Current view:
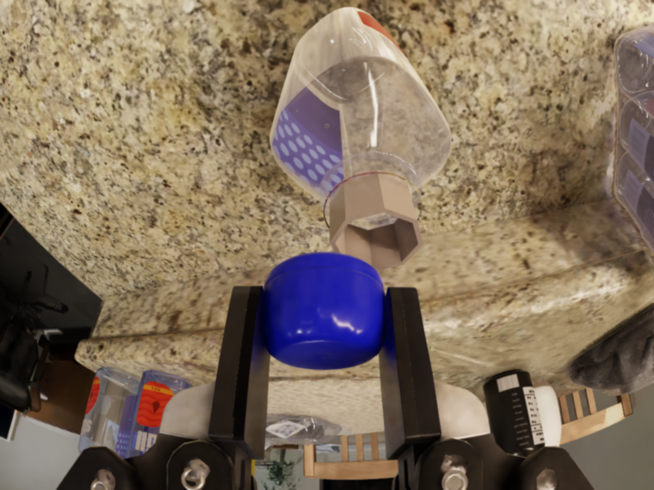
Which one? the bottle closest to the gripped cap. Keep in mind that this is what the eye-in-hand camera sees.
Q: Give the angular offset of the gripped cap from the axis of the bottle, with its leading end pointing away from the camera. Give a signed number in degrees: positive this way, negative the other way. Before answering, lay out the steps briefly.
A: If it were straight, the gripped cap would be seen about 55° from end-on
It's seen about 59° from end-on
Its rear end leans 59 - 55 = 4° away from the camera, so its leading end points toward the camera
=> -4
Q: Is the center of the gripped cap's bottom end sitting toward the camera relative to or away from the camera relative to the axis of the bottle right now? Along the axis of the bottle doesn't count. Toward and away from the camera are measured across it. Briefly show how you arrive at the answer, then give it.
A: Leading end at (323, 283), bottle at (377, 243)
Gap along the axis ≈ 10.4 mm
Pushed straight on, it lands at (323, 253)
Its miss has a component of 7.2 px away from the camera
Scale that way ≈ 2.3 px/mm
Offset = 7.2 / 2.3 = 3.1 mm
=> away
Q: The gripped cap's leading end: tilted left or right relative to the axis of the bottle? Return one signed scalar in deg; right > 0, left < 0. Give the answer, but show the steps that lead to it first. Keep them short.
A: Leading end at (323, 283)
20 mm back along its center line: (324, 354)
If it were straight, that would be at (323, 352)
The difference has a component of 0.3 px right
At about 4.2 px/mm, that's 0.3 / 4.2 = 0.1 mm
Its rear end leans asin(0.1 / 20) = 0° that way
=> 0
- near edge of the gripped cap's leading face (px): (317, 249)
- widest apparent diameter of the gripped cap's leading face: 116 px
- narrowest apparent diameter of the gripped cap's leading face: 59 px
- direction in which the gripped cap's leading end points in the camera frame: [-0.01, -0.80, 0.60]
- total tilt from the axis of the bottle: 4 degrees
